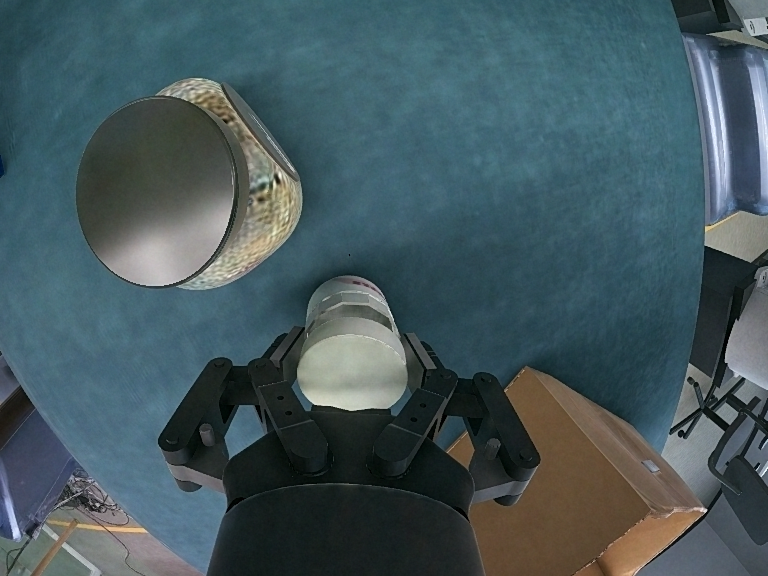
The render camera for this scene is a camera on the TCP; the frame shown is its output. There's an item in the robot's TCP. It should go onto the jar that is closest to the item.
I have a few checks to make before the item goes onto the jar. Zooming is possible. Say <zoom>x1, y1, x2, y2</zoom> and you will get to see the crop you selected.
<zoom>280, 280, 450, 450</zoom>
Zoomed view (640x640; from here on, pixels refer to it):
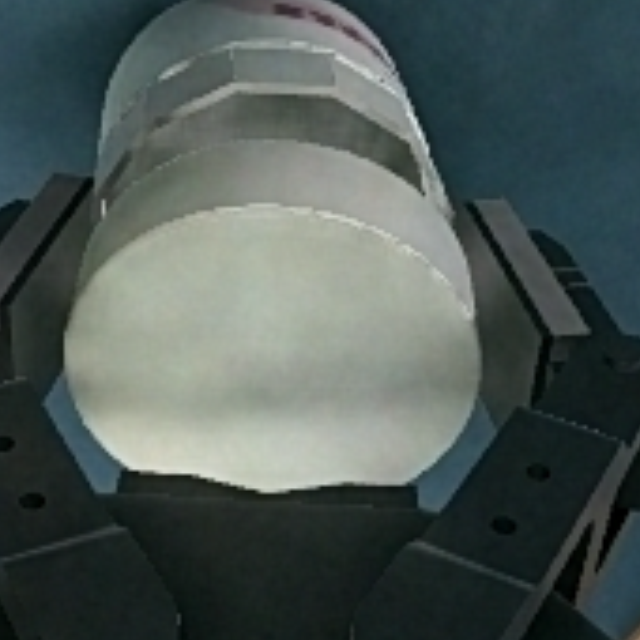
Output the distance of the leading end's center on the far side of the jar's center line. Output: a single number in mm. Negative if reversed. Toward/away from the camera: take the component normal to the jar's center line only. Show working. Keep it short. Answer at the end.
Leading end at (275, 302), jar at (272, 250)
Gap along the axis ≈ 6.8 mm
Pushed straight on, it lands at (271, 277)
Its miss has a component of 26.6 px to the far side
Scale that way ≈ 6.12 px/mm
Offset = 26.6 / 6.12 = 4.3 mm
Answer: 4.3
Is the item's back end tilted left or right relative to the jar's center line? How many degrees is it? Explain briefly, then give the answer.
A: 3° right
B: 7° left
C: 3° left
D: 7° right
Leading end at (275, 302)
10 mm back along its center line: (272, 349)
If it were straight, that would be at (280, 341)
The difference has a component of 9.1 px left
At about 7.64 px/mm, that's 9.1 / 7.64 = 1.2 mm
Its back end leans asin(1.2 / 10) = 7° that way, so its leading end points right
Answer: B
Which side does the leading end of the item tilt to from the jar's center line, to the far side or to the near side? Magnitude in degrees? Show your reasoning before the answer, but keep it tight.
If it were straight, the item would be seen about 32° from end-on
It's seen about 39° from end-on
Its back end leans 39 - 32 = 7° to the far side, so its leading end points to the near side
Answer: near side, 7°
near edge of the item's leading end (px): (249, 137)
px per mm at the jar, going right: 7.1
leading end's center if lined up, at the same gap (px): (275, 274)
